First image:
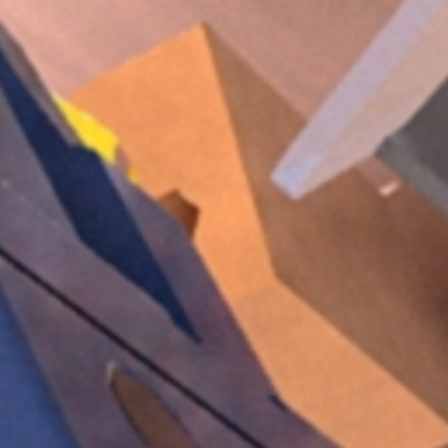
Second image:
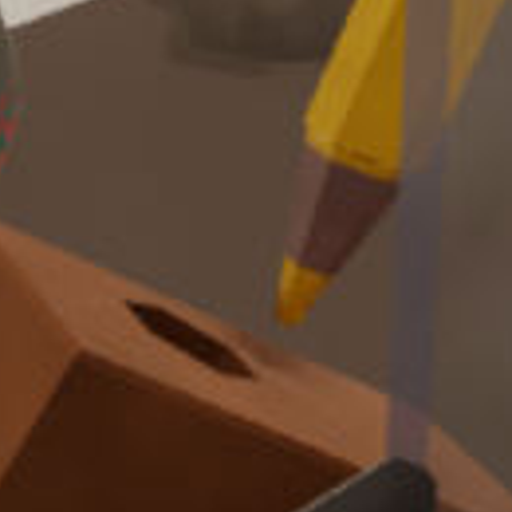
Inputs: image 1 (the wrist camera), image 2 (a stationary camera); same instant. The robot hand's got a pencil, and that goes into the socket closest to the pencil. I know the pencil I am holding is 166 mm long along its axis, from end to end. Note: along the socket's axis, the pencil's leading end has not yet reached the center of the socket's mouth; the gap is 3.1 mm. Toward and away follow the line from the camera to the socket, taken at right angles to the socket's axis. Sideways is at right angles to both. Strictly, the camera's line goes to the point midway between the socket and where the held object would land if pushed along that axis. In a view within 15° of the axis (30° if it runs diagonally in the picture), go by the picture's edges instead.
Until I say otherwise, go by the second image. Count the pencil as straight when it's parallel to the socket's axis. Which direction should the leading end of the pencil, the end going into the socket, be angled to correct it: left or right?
left
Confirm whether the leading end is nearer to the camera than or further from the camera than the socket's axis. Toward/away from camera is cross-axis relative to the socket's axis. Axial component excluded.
further
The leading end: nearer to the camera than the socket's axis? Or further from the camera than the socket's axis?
further
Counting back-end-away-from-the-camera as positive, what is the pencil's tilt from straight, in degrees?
-7 degrees
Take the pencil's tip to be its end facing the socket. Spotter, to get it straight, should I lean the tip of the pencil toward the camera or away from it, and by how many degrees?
Toward the camera, 7°
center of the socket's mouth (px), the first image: (166, 226)
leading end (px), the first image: (133, 178)
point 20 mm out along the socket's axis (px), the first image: (81, 156)
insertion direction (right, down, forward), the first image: [0.53, 0.40, 0.75]
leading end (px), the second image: (284, 322)
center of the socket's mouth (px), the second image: (190, 339)
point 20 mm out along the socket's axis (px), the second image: (369, 50)
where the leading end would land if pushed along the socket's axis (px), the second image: (258, 364)
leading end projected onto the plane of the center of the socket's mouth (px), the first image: (146, 189)
